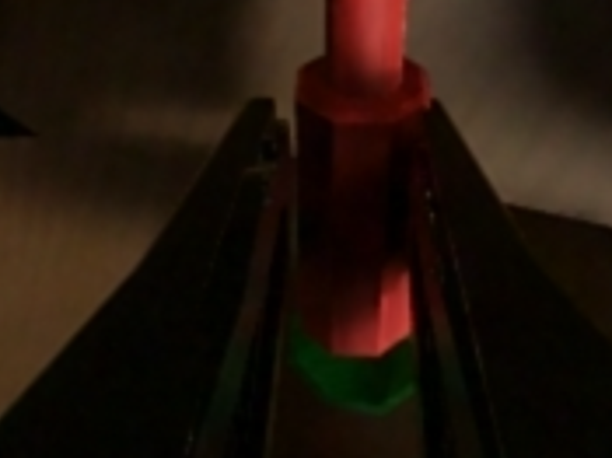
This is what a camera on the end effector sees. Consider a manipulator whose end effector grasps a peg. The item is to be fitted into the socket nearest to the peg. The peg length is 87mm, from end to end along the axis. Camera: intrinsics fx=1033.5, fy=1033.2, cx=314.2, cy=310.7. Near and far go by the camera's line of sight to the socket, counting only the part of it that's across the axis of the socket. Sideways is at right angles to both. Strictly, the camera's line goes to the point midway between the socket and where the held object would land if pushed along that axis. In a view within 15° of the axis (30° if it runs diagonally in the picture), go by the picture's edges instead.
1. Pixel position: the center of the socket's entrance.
(355, 351)
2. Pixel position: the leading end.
(354, 319)
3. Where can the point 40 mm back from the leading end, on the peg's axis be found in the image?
(363, 44)
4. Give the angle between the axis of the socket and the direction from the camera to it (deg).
38°
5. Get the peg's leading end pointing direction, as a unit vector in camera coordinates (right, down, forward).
[0.00, 0.71, 0.71]
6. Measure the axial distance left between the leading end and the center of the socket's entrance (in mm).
7.1 mm
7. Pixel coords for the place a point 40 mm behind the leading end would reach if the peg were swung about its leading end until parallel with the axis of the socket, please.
(468, 88)
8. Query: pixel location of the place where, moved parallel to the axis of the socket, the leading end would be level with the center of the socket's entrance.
(339, 349)
